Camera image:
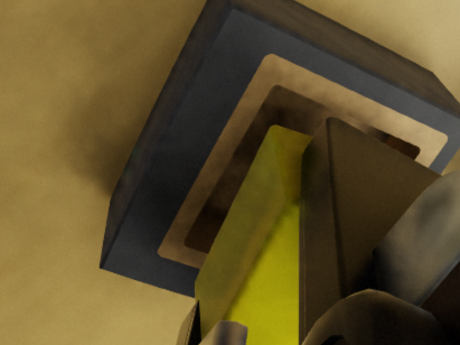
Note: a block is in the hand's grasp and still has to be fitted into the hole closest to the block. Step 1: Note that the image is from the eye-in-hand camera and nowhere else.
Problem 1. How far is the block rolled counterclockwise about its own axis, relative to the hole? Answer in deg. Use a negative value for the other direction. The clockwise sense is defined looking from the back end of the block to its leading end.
+5
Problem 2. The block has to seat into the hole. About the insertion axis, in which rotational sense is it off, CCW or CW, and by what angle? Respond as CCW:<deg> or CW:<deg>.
CCW:5
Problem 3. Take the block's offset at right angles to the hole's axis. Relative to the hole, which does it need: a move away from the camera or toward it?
toward
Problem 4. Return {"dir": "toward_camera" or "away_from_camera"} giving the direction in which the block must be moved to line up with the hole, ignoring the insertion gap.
{"dir": "toward_camera"}
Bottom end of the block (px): [307, 230]
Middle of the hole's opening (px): [300, 199]
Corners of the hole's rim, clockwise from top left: [274, 82], [422, 148], [320, 287], [181, 245]
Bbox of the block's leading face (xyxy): [192, 120, 429, 311]
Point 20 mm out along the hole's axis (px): [325, 290]
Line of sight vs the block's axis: 42°
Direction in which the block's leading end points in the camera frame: [-0.20, -0.43, 0.88]
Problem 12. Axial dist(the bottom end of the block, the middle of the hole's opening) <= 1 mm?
No
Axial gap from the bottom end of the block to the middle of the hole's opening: 5.5 mm
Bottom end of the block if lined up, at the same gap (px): [306, 221]
